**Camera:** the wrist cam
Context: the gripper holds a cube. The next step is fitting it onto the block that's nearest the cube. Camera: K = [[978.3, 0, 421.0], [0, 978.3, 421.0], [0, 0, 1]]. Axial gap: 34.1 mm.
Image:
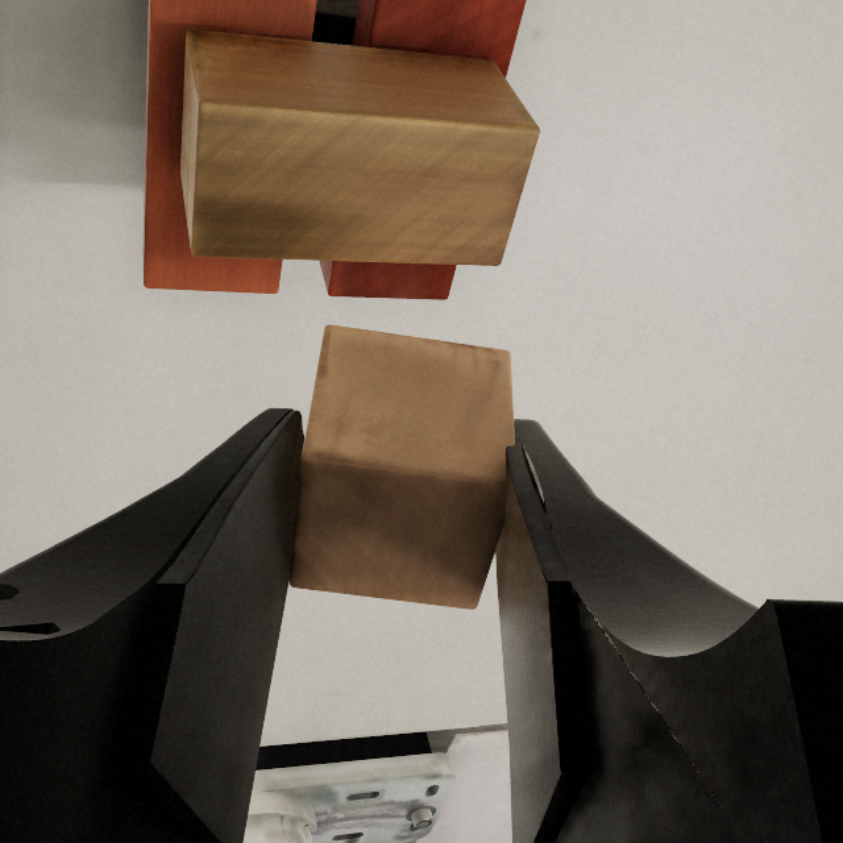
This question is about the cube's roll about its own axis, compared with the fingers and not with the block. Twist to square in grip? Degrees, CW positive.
-8°
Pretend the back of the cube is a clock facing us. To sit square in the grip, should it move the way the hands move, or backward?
It should move backward, 8°.
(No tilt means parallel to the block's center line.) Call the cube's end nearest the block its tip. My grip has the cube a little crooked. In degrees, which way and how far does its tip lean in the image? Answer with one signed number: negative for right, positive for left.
-15°
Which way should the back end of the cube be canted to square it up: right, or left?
It should be canted right.
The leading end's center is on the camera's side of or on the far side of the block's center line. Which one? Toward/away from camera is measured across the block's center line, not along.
Far side
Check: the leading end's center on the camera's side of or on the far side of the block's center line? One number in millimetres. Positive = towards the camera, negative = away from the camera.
-18
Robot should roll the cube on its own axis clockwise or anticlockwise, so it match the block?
clockwise
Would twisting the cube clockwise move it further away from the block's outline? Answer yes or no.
No
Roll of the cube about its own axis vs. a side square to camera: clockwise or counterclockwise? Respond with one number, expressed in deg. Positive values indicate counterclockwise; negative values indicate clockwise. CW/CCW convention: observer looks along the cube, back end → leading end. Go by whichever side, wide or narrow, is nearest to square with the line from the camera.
-5
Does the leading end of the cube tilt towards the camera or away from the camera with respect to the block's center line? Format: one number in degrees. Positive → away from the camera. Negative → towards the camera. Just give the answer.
5
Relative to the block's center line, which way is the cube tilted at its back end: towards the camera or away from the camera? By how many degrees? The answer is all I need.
5 degrees towards
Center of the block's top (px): [366, 194]
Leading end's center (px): [405, 403]
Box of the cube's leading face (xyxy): [310, 321, 512, 475]
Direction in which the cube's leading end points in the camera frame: [0.04, -0.68, 0.73]
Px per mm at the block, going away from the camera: 5.0
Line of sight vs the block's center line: 32 degrees
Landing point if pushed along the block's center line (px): [366, 284]
